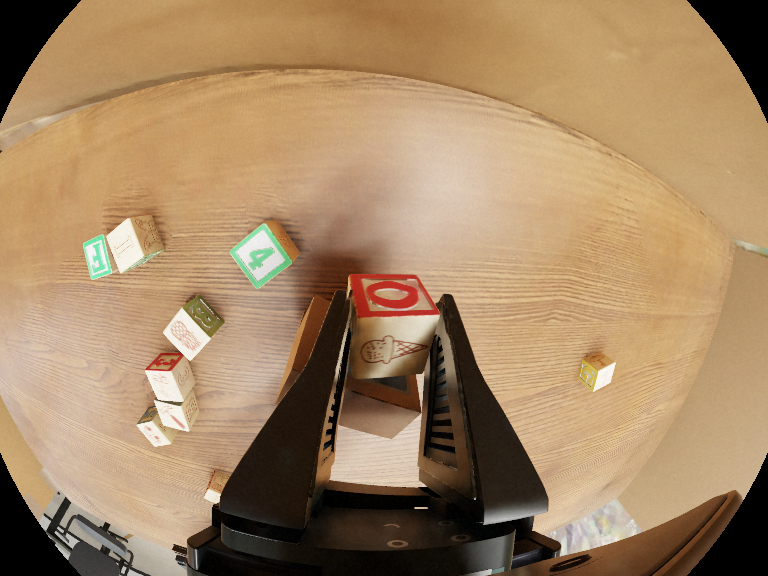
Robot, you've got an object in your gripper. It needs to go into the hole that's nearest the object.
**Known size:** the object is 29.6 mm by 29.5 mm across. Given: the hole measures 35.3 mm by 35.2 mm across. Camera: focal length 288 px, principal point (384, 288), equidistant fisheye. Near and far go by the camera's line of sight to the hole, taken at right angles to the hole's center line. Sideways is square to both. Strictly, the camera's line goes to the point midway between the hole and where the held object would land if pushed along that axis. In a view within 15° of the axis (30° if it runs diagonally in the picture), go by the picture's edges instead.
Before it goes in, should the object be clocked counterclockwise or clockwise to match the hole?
clockwise

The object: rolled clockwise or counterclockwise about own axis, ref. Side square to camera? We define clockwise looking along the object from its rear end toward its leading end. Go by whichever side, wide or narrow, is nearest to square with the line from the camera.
Counterclockwise

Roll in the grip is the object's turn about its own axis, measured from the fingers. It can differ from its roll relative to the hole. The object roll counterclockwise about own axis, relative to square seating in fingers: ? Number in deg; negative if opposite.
12

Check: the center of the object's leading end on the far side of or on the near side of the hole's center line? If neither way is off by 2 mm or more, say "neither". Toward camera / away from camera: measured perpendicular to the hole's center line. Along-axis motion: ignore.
Near side

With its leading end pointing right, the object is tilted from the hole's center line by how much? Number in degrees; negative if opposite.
20

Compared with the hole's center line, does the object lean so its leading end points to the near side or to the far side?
Far side

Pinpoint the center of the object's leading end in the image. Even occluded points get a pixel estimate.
(382, 352)

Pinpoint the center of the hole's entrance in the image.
(375, 355)

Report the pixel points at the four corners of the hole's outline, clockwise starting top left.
(346, 321), (402, 344), (407, 392), (339, 368)

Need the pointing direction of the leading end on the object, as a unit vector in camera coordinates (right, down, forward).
[-0.12, 0.86, 0.50]

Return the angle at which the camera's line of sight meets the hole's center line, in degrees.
52

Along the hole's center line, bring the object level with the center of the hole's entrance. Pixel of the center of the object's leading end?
(366, 373)

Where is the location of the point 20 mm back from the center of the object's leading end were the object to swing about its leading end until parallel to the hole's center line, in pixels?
(406, 319)

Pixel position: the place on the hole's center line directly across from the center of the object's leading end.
(390, 334)
